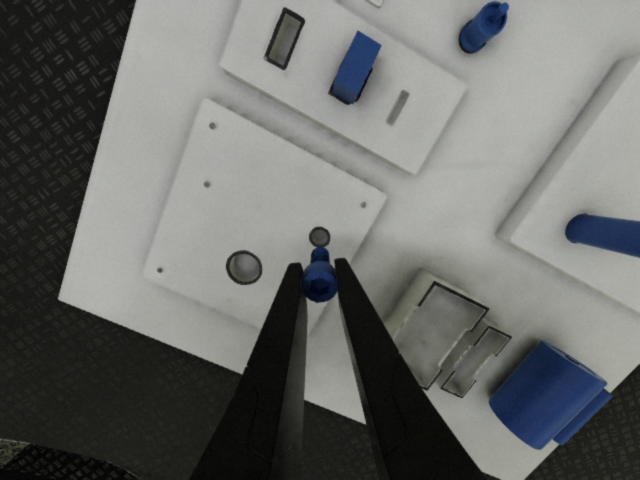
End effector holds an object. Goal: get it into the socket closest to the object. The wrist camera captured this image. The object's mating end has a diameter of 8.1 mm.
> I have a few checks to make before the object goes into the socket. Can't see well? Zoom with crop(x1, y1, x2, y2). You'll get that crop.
crop(270, 210, 370, 310)
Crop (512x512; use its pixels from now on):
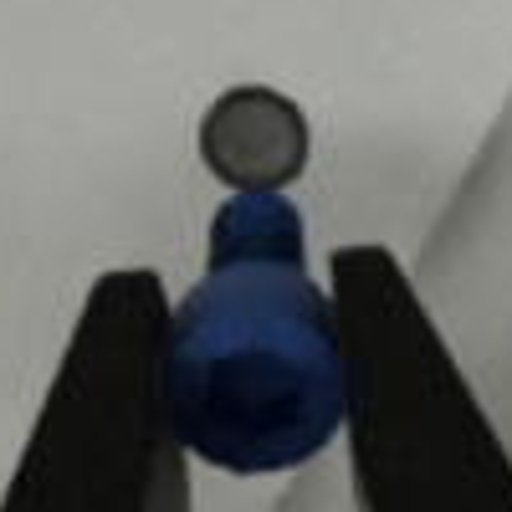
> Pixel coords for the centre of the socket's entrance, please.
(254, 140)
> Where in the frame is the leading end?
(257, 229)
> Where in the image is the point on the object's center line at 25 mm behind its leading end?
(255, 372)
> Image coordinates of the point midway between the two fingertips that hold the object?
(240, 291)
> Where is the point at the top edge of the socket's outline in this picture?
(254, 100)
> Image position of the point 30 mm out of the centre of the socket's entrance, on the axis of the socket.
(254, 218)
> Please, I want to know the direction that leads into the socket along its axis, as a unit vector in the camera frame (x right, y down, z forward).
[0.00, -0.24, 0.97]
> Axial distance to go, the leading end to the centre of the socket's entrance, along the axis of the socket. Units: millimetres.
Unclear when looking along the axis: probably 21 to 36 mm. A side view would settle it.
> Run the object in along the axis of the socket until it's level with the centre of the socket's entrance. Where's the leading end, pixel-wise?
(256, 144)
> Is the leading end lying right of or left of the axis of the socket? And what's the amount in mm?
right, 0.2 mm
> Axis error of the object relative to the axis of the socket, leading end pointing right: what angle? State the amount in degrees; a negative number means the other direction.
0
